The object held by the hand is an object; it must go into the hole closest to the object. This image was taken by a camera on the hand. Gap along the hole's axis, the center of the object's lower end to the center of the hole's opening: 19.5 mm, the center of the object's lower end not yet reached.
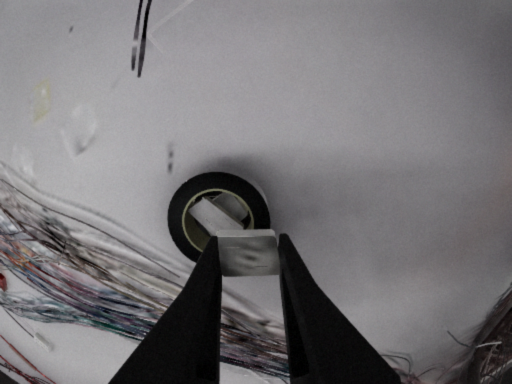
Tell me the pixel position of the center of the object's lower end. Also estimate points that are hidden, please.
(249, 248)
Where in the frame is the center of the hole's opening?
(217, 224)
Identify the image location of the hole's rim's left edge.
(184, 217)
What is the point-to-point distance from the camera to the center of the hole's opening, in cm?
13.4 cm
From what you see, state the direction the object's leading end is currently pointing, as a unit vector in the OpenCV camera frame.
[-0.03, -0.22, 0.97]
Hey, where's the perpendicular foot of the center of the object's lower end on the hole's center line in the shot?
(211, 239)
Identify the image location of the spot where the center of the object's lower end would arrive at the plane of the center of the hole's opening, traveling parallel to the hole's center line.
(249, 232)
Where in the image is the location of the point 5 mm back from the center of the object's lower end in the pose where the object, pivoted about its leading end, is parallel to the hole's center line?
(249, 253)
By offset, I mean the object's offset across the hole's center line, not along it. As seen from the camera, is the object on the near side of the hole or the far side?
far
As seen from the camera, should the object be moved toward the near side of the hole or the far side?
near
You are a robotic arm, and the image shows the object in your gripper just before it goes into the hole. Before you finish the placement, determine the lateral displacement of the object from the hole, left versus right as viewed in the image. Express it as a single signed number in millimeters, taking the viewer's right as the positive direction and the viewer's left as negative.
+18.1 mm
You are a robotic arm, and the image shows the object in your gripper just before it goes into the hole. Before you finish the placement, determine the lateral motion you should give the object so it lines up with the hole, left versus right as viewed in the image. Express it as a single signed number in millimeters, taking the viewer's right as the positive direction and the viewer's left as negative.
-18.1 mm
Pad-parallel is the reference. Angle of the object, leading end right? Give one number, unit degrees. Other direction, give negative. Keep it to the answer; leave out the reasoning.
0
